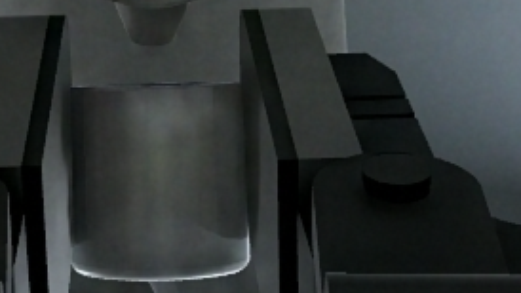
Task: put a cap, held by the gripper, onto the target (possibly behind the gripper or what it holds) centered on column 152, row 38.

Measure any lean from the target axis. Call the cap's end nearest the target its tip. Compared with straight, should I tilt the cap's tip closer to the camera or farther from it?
Closer to the camera.
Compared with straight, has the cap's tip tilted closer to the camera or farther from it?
Farther from the camera.
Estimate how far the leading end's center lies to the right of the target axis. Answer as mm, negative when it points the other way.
0.2
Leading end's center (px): (154, 84)
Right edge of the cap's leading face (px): (243, 82)
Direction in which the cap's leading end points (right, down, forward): [-0.03, -0.99, 0.10]
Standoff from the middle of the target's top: 5.0 mm
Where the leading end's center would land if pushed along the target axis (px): (154, 37)
